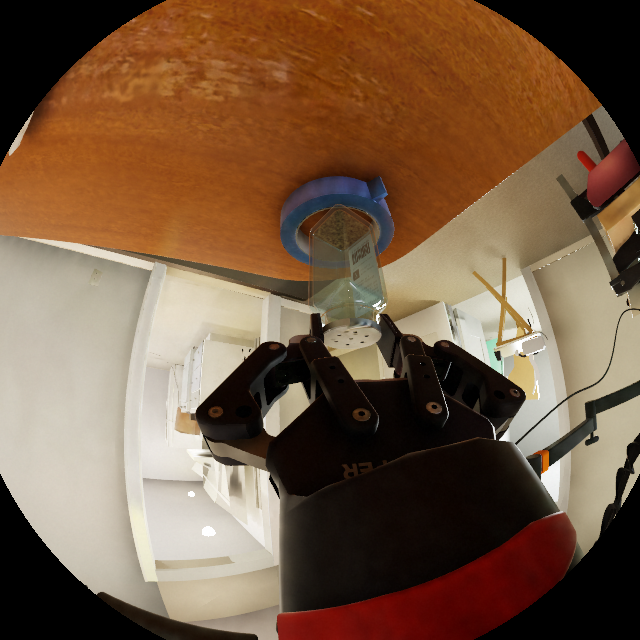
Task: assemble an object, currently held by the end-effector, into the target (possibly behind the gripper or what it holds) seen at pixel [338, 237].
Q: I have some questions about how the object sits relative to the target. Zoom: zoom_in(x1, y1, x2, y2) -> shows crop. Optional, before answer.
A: zoom_in(200, 120, 460, 380)
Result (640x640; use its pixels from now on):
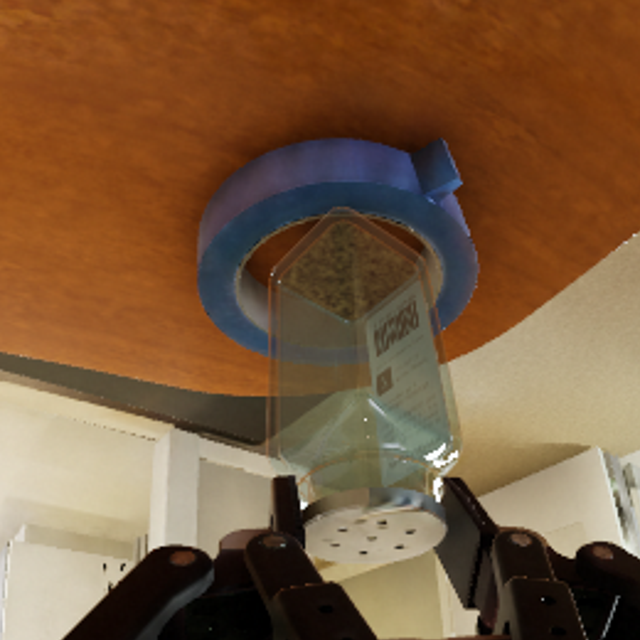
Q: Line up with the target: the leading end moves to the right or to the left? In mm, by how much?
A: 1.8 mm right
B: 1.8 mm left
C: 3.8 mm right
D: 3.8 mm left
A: D
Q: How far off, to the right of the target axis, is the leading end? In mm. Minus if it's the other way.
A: 3.8
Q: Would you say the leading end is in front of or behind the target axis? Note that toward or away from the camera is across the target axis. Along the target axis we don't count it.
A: in front
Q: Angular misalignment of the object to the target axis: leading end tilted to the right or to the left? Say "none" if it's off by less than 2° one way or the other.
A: none
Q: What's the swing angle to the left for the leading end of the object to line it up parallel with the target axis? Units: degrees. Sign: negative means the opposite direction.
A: 1
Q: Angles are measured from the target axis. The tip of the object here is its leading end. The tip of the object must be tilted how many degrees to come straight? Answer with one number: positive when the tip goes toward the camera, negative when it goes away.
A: +5°
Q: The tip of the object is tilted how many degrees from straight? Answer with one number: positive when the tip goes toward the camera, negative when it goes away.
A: -5°
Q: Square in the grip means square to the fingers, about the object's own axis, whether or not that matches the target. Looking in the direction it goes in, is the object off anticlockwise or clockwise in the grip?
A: clockwise
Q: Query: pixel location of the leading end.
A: [347, 264]
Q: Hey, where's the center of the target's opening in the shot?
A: [339, 289]
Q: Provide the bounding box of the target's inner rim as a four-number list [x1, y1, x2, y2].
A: [238, 215, 438, 347]
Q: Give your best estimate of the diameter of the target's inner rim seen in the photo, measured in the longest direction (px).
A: 200
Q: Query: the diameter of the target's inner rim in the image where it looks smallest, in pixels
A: 130
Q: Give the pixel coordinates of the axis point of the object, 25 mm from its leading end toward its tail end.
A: [351, 313]
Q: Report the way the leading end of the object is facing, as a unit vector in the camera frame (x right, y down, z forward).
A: [-0.01, -0.89, 0.46]
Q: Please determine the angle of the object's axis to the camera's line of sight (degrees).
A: 41
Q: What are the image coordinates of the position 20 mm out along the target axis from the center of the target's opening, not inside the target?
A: [344, 329]
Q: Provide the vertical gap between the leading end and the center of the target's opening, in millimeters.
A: 3.5
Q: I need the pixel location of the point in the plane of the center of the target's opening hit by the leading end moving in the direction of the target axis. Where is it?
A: [346, 257]
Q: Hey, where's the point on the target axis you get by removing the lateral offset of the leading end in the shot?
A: [340, 296]
